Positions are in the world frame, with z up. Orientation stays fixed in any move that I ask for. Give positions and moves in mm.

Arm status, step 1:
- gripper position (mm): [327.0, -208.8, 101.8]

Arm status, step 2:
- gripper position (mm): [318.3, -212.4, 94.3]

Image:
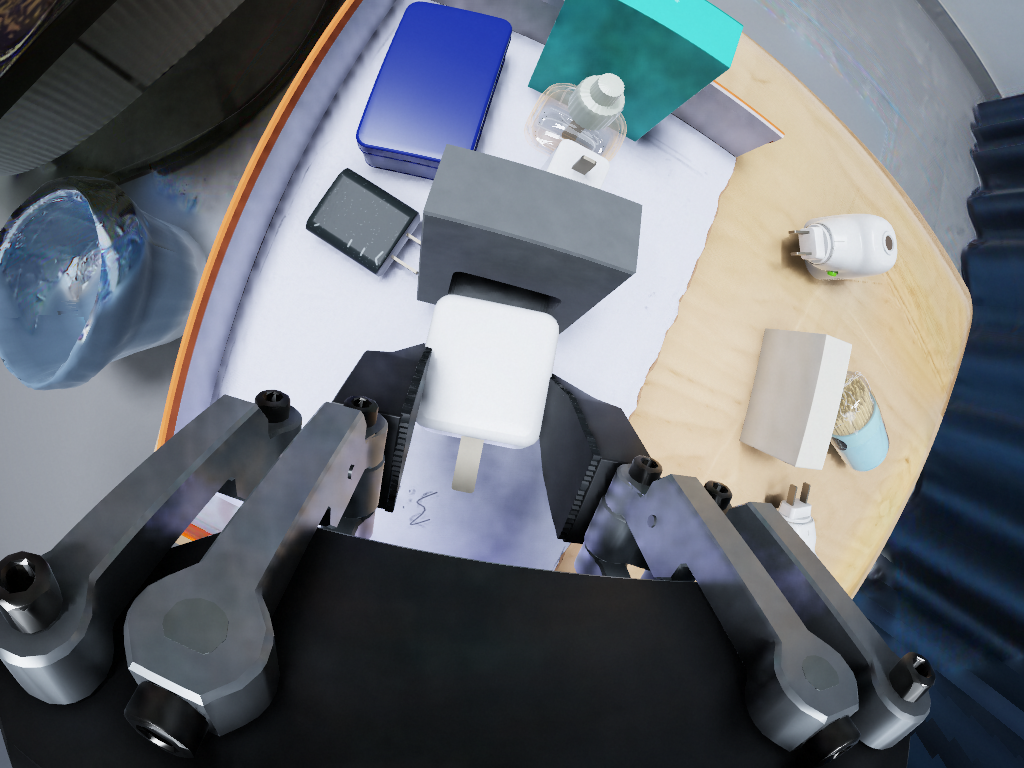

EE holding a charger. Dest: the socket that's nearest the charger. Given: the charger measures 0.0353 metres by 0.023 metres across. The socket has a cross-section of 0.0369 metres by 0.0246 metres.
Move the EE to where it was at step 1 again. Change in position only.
[8.7, 3.6, 7.5]
